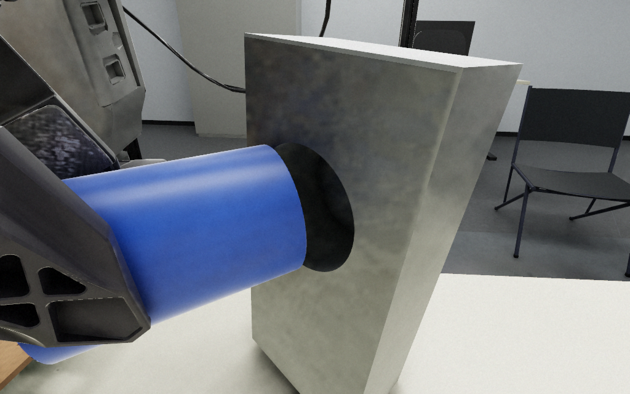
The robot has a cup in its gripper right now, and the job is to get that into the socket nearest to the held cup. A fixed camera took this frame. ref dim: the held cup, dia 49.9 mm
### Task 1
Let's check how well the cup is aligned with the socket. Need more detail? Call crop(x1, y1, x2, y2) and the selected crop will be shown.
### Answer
crop(90, 10, 420, 340)
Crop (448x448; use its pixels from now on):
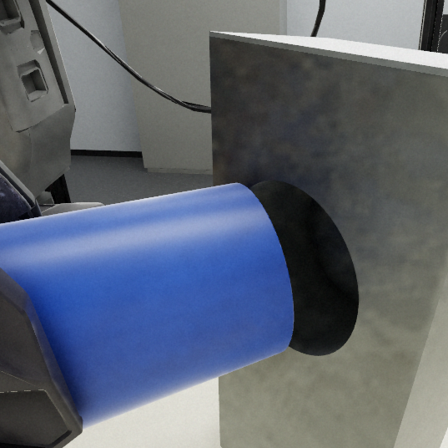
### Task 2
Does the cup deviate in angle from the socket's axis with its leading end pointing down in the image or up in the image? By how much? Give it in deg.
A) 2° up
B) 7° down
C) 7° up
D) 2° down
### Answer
B
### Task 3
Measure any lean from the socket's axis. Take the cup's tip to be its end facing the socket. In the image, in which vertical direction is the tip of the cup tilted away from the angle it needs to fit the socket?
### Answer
Down
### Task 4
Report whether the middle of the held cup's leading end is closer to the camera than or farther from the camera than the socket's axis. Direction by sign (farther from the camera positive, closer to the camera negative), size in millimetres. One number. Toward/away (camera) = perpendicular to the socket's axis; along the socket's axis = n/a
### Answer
+5.2
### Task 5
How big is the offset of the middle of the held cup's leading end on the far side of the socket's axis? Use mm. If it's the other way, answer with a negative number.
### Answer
+5.2
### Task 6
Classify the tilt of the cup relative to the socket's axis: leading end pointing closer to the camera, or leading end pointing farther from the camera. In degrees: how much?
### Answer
14° closer
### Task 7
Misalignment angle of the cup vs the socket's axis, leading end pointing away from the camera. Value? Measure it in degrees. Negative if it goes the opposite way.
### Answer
-14
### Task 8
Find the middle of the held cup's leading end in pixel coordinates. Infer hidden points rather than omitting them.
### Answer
(253, 269)
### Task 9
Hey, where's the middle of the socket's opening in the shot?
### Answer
(286, 271)
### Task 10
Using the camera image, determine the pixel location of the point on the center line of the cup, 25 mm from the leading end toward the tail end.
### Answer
(165, 293)
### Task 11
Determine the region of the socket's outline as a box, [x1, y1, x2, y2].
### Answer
[231, 180, 358, 355]
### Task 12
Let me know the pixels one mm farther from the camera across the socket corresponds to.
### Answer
2.1
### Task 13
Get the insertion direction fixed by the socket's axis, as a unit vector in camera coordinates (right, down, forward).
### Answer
[0.70, -0.30, 0.64]
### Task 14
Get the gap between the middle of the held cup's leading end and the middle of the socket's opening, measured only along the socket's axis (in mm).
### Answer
6.8
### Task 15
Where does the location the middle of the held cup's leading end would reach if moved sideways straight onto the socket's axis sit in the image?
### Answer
(268, 279)
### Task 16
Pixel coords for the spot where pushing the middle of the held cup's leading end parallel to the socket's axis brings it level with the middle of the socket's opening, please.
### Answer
(270, 261)
